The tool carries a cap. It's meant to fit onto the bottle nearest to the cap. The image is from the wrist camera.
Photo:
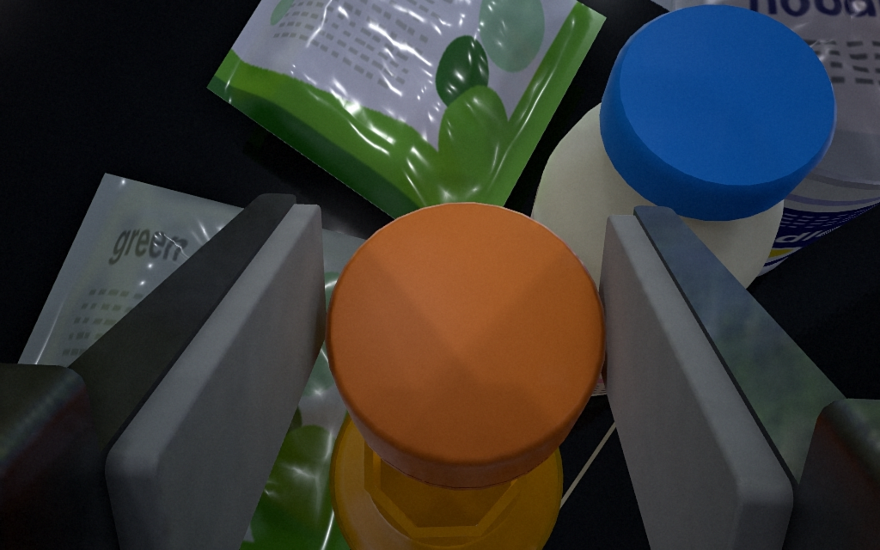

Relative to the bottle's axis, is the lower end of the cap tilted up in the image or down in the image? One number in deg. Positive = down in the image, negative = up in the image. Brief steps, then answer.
Lower end at [463, 366]
10 mm back along its center line: [464, 343]
If it were straight, that would be at [464, 348]
The difference has a component of 5.3 px up in the image
At about 7.98 px/mm, that's 5.3 / 7.98 = 0.7 mm
Its top leans asin(0.7 / 10) = 4° that way, so its lower end points down in the image
Answer: 4

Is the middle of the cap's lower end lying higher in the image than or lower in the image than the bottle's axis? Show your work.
Lower end at [463, 366], bottle at [444, 451]
Gap along the axis ≈ 20.4 mm
Pushed straight on, it lands at [461, 395]
Its miss has a component of 56.4 px up in the image
Scale that way ≈ 6.36 px/mm
Offset = 56.4 / 6.36 = 8.9 mm
Answer: higher
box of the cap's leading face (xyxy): [343, 257, 584, 491]
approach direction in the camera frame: [0.01, 0.34, 0.94]
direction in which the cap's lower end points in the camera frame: [0.02, 0.40, 0.92]
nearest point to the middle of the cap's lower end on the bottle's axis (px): [442, 433]
